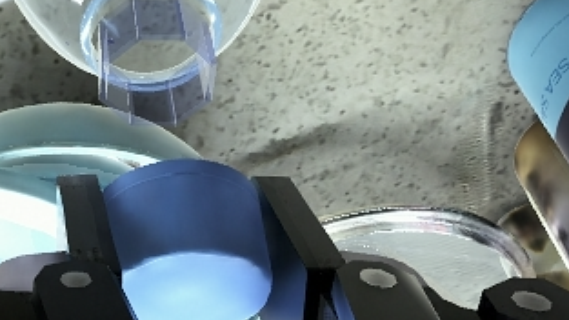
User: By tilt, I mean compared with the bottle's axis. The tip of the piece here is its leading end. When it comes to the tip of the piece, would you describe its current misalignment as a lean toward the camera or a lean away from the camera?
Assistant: Toward
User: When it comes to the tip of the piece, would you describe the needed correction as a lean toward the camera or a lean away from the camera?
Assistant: Away
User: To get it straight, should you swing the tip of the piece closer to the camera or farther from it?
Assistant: farther
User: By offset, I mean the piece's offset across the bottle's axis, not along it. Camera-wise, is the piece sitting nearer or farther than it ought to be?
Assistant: farther
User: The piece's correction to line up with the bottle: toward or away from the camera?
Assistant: Toward
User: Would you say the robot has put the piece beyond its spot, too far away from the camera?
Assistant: Yes
